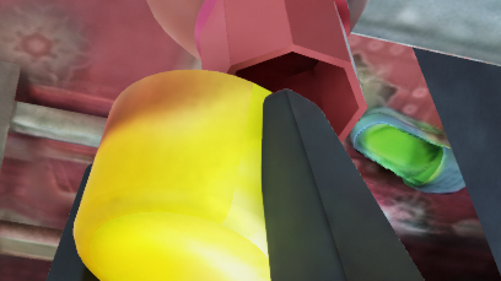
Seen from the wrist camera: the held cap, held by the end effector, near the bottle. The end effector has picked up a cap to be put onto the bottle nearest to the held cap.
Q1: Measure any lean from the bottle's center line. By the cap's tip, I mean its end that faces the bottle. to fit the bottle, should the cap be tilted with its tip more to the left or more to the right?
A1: left
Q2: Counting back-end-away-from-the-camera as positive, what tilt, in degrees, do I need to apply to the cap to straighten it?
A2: -6 degrees
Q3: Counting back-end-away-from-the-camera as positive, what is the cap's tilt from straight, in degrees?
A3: 6 degrees
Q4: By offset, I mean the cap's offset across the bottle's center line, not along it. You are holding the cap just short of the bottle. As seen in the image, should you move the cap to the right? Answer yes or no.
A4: Yes
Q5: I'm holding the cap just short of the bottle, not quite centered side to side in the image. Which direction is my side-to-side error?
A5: Leftward.
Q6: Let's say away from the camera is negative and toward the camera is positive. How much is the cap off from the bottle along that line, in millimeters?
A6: +4 mm
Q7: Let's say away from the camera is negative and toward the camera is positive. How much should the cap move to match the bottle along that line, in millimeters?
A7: -4 mm
